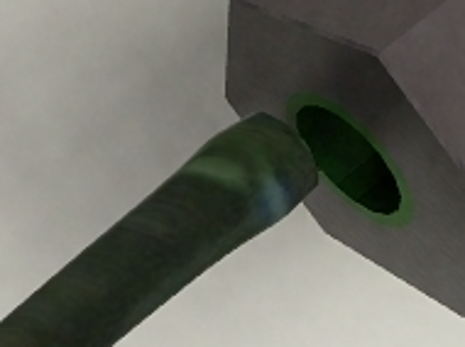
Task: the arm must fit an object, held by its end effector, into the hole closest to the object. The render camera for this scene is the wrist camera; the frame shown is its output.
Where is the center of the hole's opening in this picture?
[346, 160]
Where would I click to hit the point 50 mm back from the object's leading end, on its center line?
[50, 336]
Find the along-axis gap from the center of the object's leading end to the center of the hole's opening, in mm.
3.7 mm
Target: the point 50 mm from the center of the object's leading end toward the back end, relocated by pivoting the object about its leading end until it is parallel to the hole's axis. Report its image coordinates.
[47, 333]
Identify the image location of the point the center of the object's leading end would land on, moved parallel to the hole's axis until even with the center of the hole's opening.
[309, 127]
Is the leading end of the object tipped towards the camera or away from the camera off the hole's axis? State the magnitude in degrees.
0°
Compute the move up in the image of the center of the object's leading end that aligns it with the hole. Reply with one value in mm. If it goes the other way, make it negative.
-7.5
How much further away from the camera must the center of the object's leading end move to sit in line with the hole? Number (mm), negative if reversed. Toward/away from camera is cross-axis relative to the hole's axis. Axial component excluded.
-2.3
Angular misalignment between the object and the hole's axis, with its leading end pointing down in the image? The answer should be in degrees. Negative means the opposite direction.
-1
